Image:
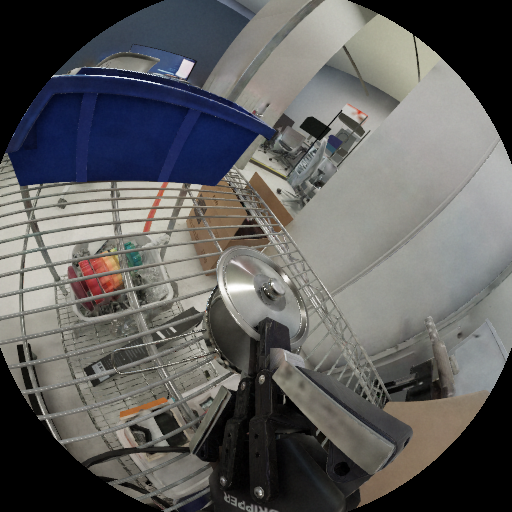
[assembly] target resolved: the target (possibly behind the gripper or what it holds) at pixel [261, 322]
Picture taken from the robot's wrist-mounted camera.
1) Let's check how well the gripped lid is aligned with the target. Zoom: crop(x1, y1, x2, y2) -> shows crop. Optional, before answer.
crop(110, 200, 360, 450)
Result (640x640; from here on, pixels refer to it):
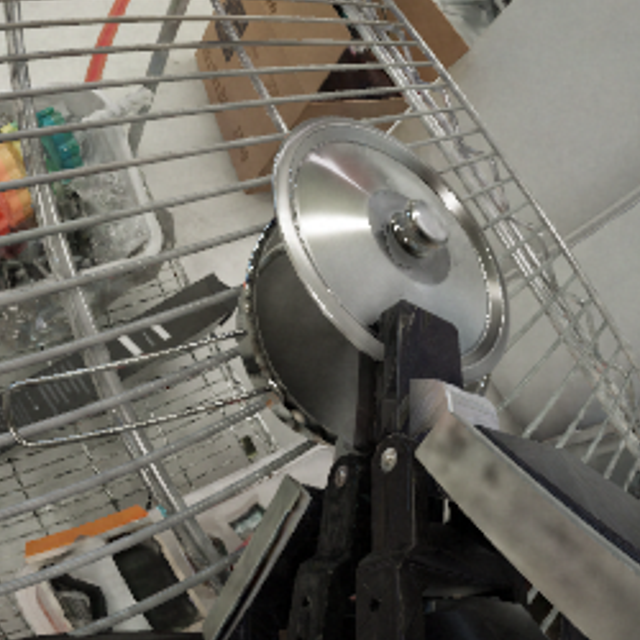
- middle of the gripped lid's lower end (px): (401, 243)
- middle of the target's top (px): (387, 312)
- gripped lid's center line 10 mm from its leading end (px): (423, 226)
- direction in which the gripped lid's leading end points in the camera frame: [-0.63, 0.62, 0.46]
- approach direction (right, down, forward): [-0.54, 0.58, 0.61]
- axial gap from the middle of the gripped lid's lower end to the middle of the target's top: 19.7 mm
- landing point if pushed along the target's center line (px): (368, 268)
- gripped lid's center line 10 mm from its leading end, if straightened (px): (420, 228)
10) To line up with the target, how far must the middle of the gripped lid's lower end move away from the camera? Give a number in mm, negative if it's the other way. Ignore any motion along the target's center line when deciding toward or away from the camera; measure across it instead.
-4.3
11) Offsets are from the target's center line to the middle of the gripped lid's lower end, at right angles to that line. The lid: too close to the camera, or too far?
Too far
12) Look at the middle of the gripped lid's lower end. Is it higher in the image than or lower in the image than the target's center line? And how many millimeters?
higher, 16.5 mm
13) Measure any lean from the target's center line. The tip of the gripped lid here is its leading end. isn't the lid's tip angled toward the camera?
yes
